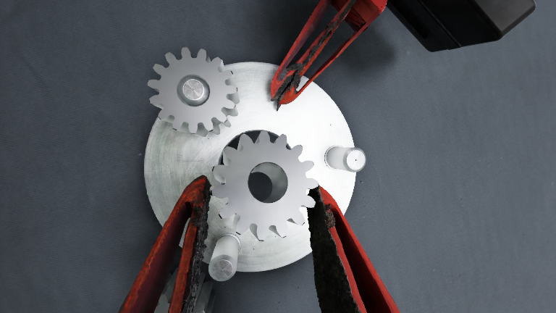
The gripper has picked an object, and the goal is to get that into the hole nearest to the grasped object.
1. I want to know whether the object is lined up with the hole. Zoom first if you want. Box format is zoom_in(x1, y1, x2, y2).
zoom_in(170, 70, 350, 250)
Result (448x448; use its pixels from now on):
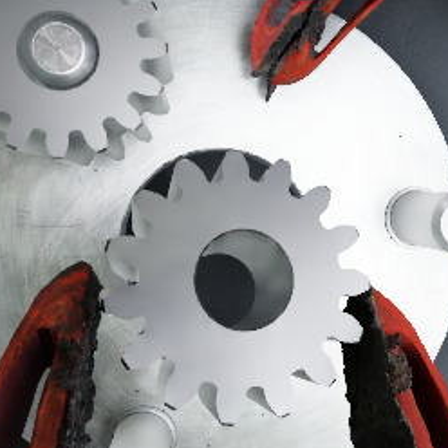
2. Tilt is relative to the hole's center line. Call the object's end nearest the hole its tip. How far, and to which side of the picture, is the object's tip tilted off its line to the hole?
7° to the left
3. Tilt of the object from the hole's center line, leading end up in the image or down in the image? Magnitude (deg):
down, 15°
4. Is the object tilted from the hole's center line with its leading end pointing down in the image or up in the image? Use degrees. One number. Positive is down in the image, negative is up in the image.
15
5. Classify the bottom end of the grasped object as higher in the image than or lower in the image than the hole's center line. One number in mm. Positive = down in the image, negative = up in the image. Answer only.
5.7
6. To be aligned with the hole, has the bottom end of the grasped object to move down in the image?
no
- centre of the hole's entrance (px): (220, 246)
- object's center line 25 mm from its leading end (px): (244, 279)
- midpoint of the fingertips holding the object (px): (226, 300)
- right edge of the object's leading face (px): (317, 288)
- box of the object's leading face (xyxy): [109, 189, 316, 400]
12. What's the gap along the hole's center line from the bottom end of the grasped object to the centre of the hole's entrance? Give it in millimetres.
Hard to tell from nearly end-on: roughly 21 to 35 mm. A look from the side would settle it.
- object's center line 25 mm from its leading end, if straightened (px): (226, 322)
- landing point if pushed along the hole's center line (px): (213, 268)
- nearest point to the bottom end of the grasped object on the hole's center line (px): (227, 262)
